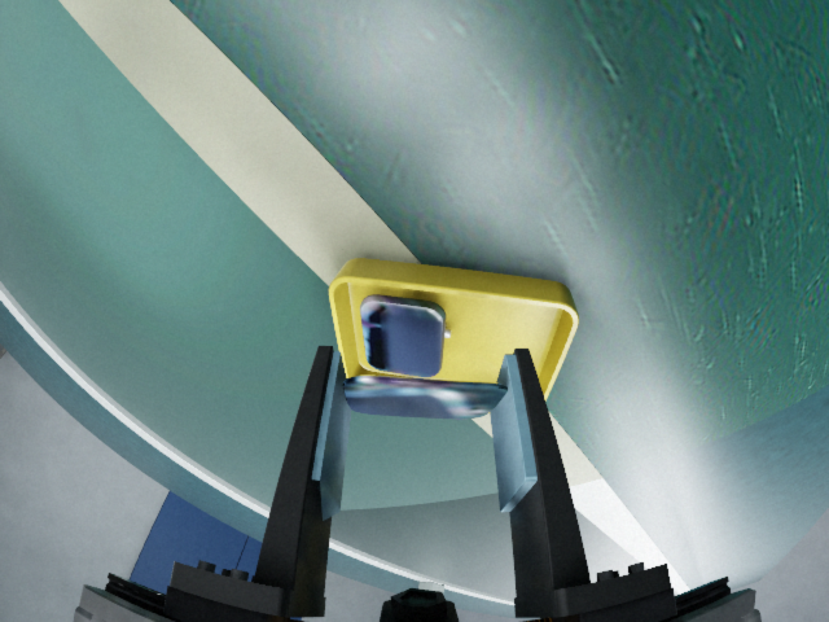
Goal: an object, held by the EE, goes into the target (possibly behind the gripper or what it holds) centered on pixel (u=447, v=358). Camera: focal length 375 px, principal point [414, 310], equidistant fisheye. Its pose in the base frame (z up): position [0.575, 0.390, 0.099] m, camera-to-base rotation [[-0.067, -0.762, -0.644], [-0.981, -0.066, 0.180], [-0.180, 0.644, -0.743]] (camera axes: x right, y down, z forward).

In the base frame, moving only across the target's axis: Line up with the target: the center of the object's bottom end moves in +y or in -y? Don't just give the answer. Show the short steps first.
Move right ≈ 5.8 mm, along [-0.14, -0.99, 0.00]
Move away from the camera ≈ 19.9 mm, along [-0.99, 0.14, 0.00]
y: 5.8 × -0.99 + 19.9 × 0.14 = -3.0 mm
So: -y
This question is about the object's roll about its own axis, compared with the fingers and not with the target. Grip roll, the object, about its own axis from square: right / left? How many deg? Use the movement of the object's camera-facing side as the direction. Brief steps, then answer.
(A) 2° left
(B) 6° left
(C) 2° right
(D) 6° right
Across its leading end, its midline runs from [347, 391] to [495, 400]
Square in the fingers, that would run from [348, 394] to [496, 398]
So it's rolled about 6° right
So: D
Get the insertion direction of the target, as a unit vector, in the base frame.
[0.00, 0.00, -1.00]
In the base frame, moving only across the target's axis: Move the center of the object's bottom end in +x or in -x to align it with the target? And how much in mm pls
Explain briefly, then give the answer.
Move right ≈ 5.8 mm, along [-0.14, -0.99, 0.00]
Move away from the camera ≈ 19.9 mm, along [-0.99, 0.14, 0.00]
x: 5.8 × -0.14 + 19.9 × -0.99 = -20.5 mm
So: 20.5 mm -x
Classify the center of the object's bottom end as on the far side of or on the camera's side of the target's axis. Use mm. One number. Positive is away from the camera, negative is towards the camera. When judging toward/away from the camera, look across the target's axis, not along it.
-19.9
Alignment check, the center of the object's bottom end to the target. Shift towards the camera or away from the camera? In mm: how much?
19.9 mm away
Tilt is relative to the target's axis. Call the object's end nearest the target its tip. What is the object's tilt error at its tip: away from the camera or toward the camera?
The tip is off by 19° toward the camera.
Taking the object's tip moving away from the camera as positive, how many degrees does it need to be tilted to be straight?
19°
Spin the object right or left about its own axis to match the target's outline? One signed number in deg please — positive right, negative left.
-7
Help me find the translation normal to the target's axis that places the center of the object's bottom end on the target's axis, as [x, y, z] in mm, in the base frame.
[-20.6, -2.9, 0.0]
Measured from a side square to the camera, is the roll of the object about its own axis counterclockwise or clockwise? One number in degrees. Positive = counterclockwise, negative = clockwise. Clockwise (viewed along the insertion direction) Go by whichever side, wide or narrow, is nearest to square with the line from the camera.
-7
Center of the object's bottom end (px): [422, 397]
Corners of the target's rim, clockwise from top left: [330, 279], [578, 310], [534, 416], [350, 390]
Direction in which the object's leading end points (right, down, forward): [0.03, -0.87, 0.49]
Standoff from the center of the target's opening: 35.3 mm
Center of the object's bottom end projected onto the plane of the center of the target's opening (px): [438, 319]
